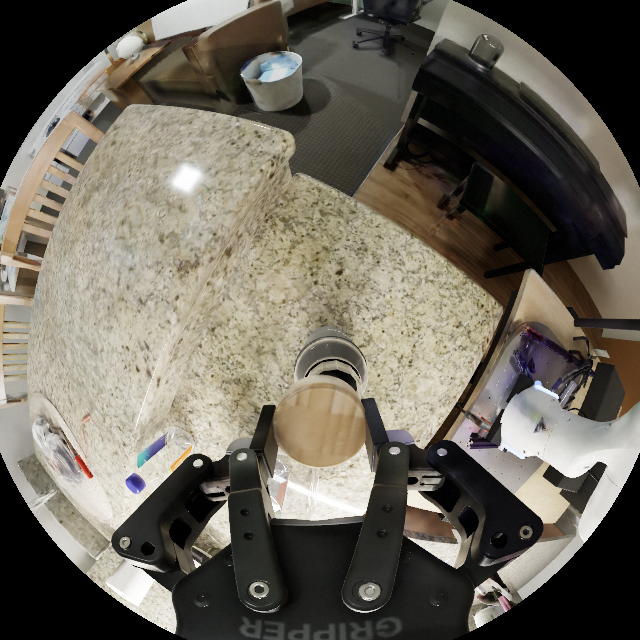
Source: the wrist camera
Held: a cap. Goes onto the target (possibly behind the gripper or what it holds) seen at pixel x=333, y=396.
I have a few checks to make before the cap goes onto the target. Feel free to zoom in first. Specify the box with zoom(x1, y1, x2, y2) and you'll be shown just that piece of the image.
zoom(280, 340, 410, 470)
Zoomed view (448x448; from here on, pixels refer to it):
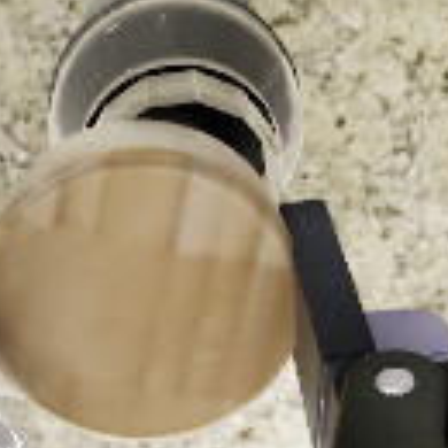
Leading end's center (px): [141, 256]
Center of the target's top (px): [184, 193]
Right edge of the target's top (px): [289, 186]
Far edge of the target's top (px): [187, 286]
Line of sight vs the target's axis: 20.4 deg
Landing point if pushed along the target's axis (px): [143, 200]

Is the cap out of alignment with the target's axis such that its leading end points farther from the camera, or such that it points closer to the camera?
Farther

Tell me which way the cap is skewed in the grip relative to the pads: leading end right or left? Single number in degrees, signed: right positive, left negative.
-0.1

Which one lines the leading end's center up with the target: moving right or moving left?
Right

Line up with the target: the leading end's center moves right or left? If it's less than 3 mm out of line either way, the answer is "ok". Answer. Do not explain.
Right

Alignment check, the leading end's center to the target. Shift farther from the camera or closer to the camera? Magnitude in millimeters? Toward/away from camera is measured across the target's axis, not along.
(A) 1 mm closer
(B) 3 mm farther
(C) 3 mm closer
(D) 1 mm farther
A

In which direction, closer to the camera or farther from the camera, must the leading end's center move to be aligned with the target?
Closer
